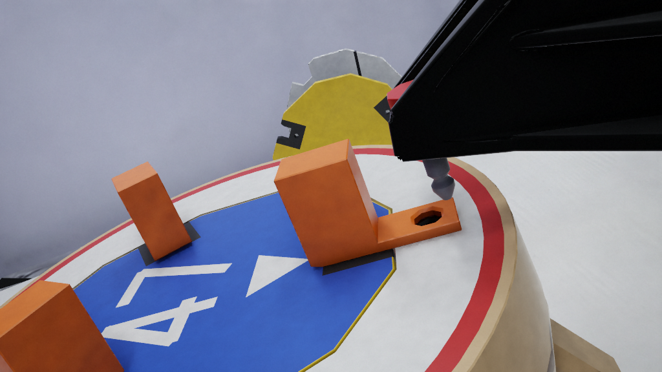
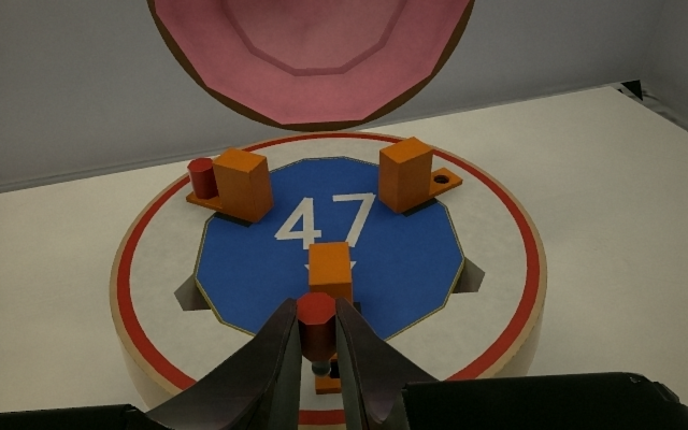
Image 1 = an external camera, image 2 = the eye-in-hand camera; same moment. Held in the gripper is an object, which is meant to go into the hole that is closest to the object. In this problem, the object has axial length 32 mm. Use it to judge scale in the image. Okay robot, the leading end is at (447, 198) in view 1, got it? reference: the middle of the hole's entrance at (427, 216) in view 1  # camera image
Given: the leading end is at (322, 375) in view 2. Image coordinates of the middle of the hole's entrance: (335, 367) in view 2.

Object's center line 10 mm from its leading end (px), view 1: (436, 165)
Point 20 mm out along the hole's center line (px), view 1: (406, 151)
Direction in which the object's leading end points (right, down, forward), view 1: [0.36, 0.85, 0.39]
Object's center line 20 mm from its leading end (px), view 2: (317, 334)
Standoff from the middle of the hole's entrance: 5.8 mm
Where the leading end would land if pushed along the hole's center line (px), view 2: (323, 386)
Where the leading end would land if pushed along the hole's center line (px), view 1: (453, 217)
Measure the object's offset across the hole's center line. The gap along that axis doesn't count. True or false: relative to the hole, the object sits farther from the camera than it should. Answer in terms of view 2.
False
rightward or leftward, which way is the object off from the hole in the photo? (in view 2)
leftward
